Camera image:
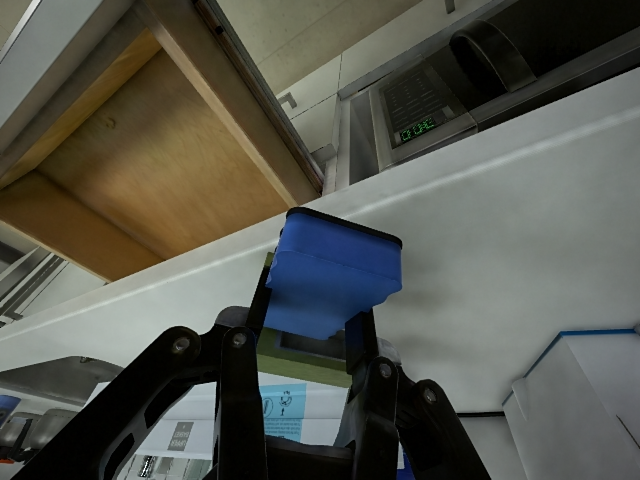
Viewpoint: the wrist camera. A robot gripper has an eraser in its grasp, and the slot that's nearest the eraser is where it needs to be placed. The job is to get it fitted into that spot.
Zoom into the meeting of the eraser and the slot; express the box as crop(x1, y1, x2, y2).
crop(110, 90, 400, 380)
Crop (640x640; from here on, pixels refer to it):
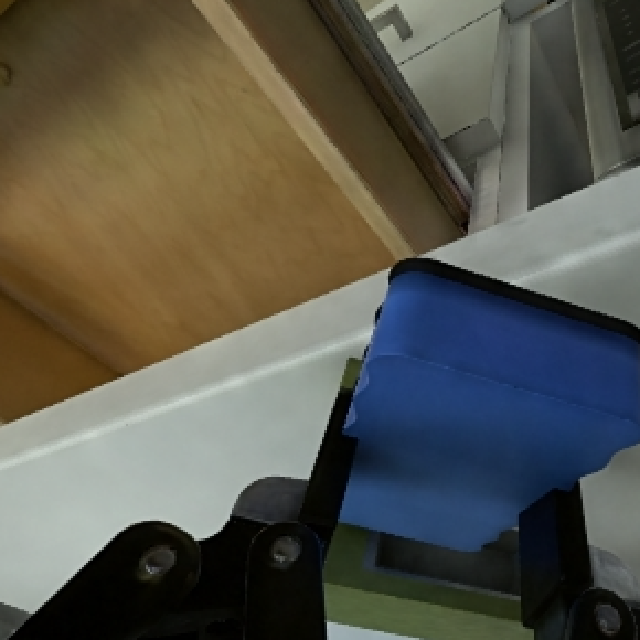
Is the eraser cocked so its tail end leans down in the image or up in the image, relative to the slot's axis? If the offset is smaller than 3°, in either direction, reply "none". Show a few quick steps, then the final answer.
Leading end at (404, 503)
50 mm back along its center line: (444, 449)
If it were straight, that would be at (446, 421)
The difference has a component of 26.9 px down in the image
At about 3.32 px/mm, that's 26.9 / 3.32 = 8.1 mm
Its tail end leans asin(8.1 / 50) = 9° that way, so its leading end points up in the image
So: Down
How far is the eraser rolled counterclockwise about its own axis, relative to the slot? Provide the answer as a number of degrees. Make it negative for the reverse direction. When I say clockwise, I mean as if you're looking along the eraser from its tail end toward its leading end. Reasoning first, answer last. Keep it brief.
Across its leading end, its midline runs from (334, 485) to (471, 520)
Matched to the slot, that would run from (334, 487) to (471, 518)
So it's rolled about 1° clockwise
So: -1
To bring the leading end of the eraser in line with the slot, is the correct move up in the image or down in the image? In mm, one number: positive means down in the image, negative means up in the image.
9.7
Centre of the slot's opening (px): (457, 549)
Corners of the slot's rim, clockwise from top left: (385, 501), (532, 534), (532, 598), (372, 566)
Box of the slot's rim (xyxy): [372, 501, 532, 598]
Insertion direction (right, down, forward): [-0.29, 0.65, 0.71]
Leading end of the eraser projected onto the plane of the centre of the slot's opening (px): (399, 513)
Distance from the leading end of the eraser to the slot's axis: 22.5 mm
